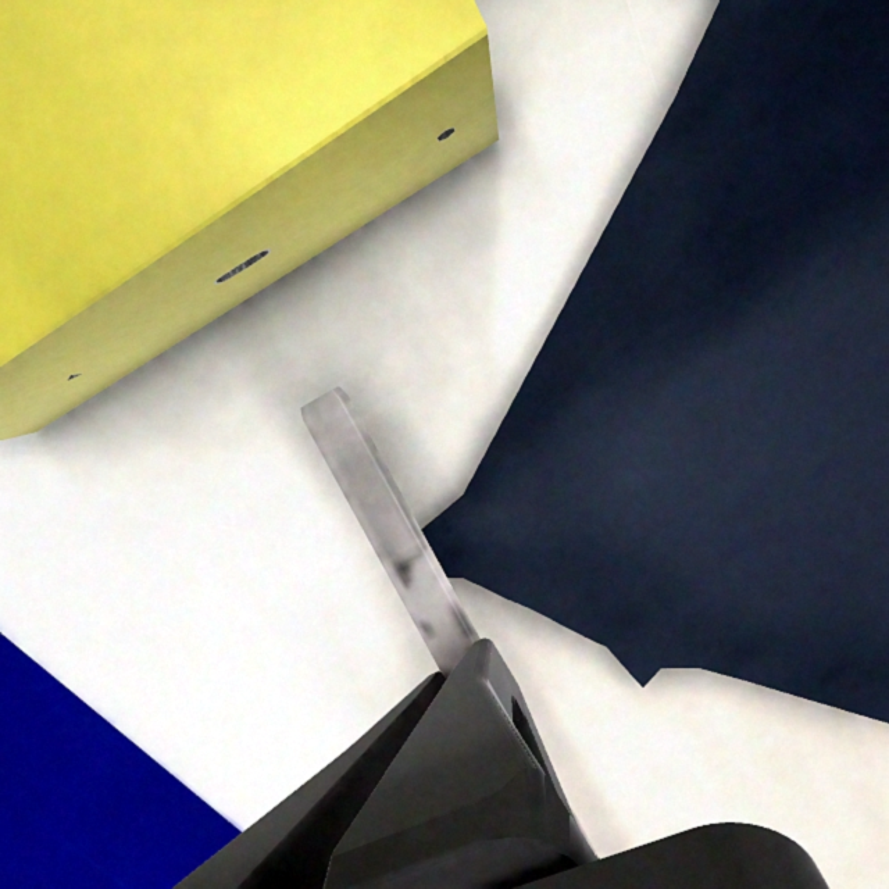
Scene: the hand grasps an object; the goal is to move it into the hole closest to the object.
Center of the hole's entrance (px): [242, 266]
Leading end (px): [319, 397]
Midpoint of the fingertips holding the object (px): [473, 678]
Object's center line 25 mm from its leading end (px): [375, 500]
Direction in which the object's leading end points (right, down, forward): [-0.47, -0.88, -0.04]
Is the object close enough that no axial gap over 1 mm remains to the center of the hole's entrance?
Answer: No
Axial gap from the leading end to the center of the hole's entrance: 32 mm
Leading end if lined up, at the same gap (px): [318, 398]
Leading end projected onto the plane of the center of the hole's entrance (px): [241, 262]
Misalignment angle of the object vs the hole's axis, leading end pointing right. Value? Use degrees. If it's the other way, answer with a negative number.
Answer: 1.4
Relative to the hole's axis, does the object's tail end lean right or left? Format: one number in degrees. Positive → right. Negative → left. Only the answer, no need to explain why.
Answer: -1.4
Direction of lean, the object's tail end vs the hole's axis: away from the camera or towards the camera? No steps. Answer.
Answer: Towards
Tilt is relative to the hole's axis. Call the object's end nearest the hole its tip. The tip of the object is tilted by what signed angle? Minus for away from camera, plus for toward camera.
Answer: -5.2°
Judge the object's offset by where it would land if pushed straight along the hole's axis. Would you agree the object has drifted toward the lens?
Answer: Yes
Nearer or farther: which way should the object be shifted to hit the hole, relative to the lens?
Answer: Farther
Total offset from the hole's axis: 3 mm
